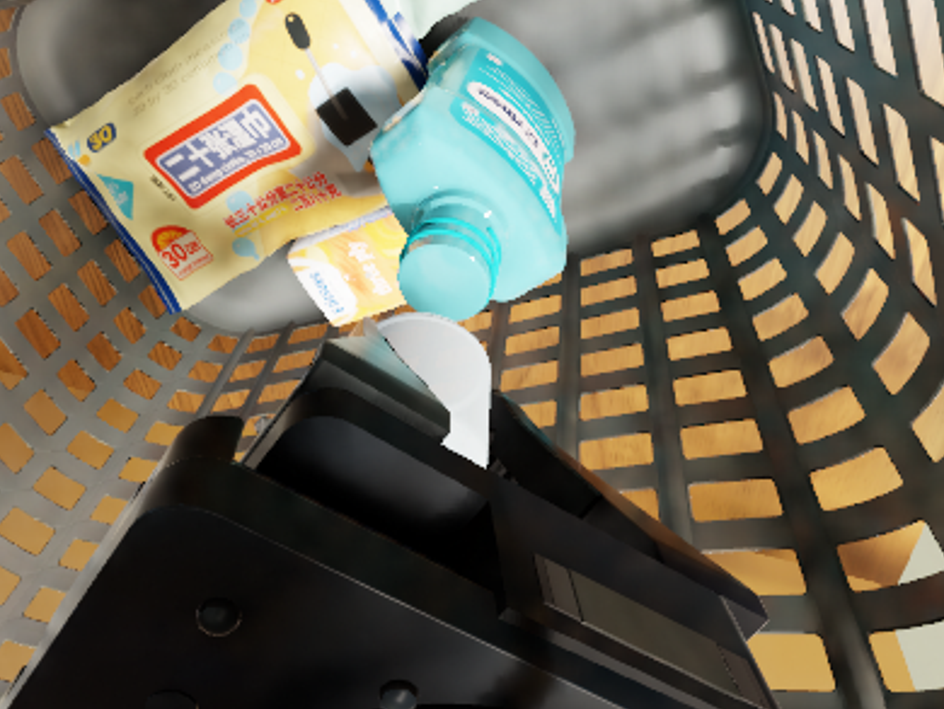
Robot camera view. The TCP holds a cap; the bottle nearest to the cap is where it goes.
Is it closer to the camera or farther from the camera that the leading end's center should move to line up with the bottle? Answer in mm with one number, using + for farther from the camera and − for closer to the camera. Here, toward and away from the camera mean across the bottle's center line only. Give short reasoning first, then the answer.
Leading end at x=421, y=359, bottle at x=441, y=286
Gap along the axis ≈ 23.8 mm
Pushed straight on, it lands at x=440, y=302
Its miss has a component of 15.8 px farther from the camera
Scale that way ≈ 2.82 px/mm
Offset = 15.8 / 2.82 = 5.6 mm
So: -5.6
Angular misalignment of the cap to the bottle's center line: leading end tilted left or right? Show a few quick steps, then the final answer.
Leading end at x=421, y=359
10 mm back along its center line: x=418, y=388
If it were straight, that would be at x=412, y=387
The difference has a component of 5.6 px right
At about 4.19 px/mm, that's 5.6 / 4.19 = 1.3 mm
Its rear end leans asin(1.3 / 10) = 7° that way, so its leading end points left
So: Left
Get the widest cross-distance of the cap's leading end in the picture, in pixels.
119
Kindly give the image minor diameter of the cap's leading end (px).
89
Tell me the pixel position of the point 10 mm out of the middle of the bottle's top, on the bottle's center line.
x=434, y=308
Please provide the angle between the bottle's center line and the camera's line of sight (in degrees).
38
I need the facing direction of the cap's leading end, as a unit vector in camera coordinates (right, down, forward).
[0.10, -0.49, 0.86]
